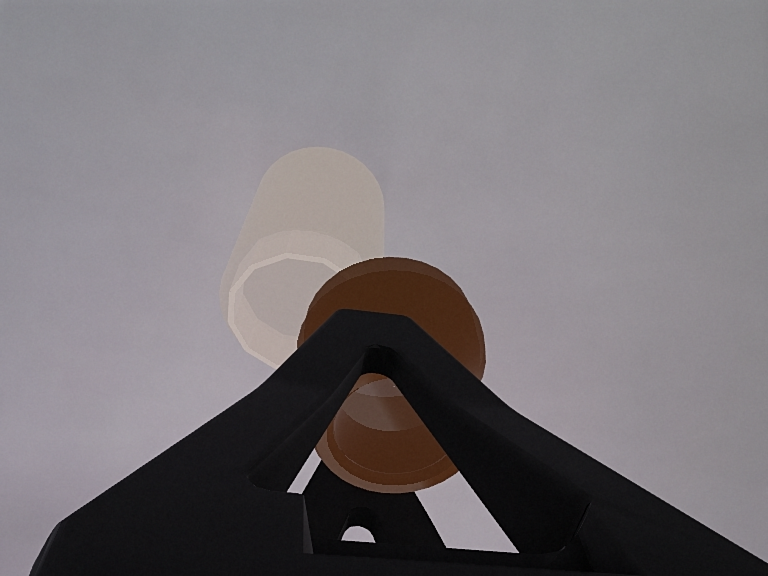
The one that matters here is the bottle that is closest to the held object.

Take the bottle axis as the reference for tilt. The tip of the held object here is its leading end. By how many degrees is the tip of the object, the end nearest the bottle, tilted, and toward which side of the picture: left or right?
3° to the left
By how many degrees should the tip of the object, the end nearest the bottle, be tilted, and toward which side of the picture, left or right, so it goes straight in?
3° to the right
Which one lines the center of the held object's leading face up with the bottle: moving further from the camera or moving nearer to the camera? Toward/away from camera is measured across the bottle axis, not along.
further
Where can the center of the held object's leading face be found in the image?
[389, 331]
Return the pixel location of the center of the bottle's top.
[299, 316]
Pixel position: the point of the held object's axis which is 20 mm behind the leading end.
[394, 386]
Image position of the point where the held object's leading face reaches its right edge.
[471, 336]
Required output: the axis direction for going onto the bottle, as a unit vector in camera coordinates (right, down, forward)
[0.00, -0.52, 0.86]
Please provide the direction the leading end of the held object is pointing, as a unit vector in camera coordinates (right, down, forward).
[-0.05, -0.51, 0.86]
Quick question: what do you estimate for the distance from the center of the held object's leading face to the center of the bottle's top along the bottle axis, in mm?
9.3 mm
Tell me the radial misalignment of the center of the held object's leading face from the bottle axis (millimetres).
21.8 mm
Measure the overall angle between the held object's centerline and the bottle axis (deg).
3°
